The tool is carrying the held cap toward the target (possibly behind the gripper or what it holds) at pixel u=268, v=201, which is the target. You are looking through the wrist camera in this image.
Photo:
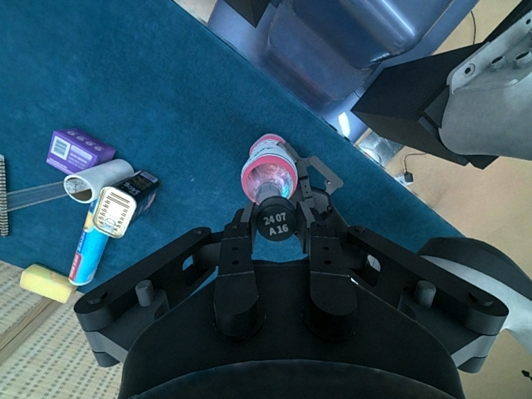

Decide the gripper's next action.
Tilt the held cap's back end 6.6° further from the camera, pivoting on its leading end. Move the held cap 6.2 mm to the left and 4.8 mm further from the camera. Then push it straight on.
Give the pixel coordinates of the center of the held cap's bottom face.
[276, 213]
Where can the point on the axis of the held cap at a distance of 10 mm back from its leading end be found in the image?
[276, 219]
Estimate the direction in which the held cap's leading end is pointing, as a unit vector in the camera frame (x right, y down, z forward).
[0.03, -0.34, 0.94]
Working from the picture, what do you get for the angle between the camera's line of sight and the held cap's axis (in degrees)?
23.9
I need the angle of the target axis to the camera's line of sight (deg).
27.2
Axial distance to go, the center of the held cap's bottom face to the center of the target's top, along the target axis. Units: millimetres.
30.0 mm
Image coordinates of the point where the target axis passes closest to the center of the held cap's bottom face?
[268, 218]
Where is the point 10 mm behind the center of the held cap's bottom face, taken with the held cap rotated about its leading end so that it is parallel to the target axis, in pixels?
[276, 220]
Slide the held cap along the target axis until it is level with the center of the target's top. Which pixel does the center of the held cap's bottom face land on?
[275, 197]
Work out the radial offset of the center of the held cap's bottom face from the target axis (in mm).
7.8
